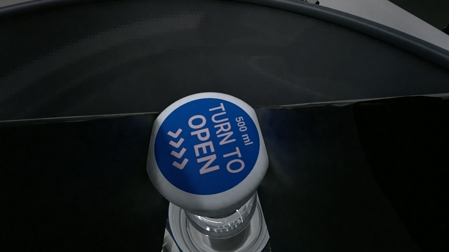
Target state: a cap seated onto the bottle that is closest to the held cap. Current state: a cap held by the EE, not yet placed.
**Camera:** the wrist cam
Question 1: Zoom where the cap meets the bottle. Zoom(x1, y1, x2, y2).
zoom(120, 62, 310, 252)
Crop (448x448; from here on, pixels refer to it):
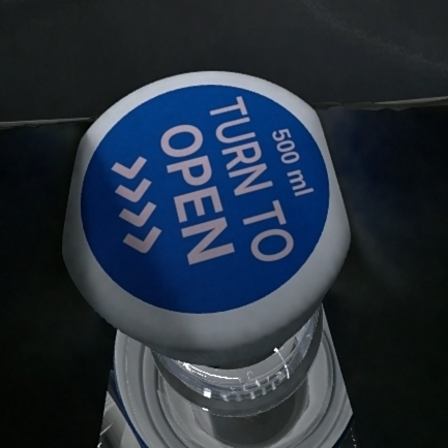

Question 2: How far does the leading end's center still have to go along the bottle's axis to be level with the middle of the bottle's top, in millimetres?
Unclear when looking along the axis: roughly 2 to 13 mm. A look from the side would help.

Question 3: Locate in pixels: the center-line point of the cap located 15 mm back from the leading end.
[206, 189]

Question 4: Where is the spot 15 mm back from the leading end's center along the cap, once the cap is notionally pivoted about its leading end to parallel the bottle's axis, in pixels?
[205, 183]

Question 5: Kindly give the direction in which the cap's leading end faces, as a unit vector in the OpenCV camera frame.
[0.01, 0.48, 0.88]

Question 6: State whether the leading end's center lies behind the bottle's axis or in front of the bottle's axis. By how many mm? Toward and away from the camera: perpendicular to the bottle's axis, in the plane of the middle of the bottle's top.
Behind, 4.5 mm

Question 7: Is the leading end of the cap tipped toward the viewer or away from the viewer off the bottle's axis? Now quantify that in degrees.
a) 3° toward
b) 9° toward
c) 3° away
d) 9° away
c

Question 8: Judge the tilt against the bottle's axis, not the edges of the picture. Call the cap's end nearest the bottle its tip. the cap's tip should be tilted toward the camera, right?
yes

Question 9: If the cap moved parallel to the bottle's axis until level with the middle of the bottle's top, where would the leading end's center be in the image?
[222, 258]

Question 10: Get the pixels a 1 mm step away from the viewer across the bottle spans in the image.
6.9

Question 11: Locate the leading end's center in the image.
[216, 235]

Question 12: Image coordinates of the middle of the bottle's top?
[229, 287]
